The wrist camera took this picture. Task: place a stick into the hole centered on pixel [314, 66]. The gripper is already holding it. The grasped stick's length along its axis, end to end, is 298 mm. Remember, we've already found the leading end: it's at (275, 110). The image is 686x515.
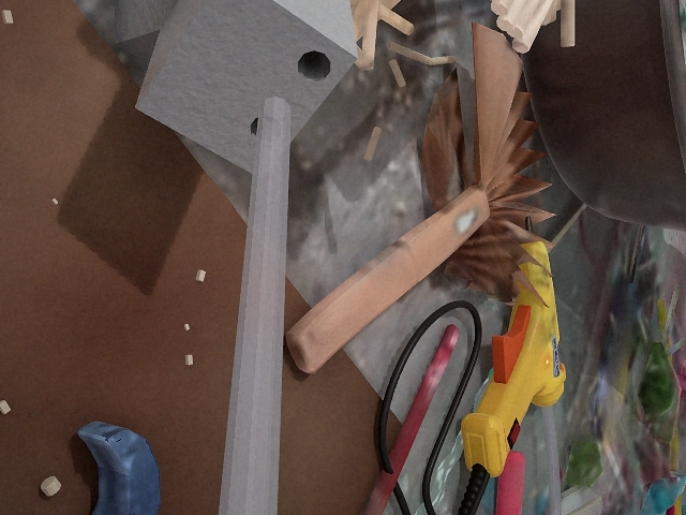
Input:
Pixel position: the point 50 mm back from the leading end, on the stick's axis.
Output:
(265, 258)
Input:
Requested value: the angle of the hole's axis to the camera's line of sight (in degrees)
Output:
26°
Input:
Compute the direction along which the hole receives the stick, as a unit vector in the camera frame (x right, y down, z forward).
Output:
[-0.05, -0.65, 0.76]
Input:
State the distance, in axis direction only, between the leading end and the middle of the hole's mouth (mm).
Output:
16 mm
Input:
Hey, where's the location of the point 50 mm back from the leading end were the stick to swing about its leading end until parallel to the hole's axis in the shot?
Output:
(269, 257)
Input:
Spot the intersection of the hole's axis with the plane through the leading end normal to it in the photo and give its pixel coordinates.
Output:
(315, 99)
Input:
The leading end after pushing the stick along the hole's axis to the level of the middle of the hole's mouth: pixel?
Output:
(276, 77)
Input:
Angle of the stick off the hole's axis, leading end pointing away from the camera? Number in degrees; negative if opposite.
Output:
0
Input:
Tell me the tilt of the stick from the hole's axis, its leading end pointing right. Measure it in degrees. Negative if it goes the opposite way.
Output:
1
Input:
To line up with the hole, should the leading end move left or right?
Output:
Right
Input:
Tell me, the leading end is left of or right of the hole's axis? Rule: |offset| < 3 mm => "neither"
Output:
Left
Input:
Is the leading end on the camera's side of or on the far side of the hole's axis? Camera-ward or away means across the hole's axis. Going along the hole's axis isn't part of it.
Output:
Far side
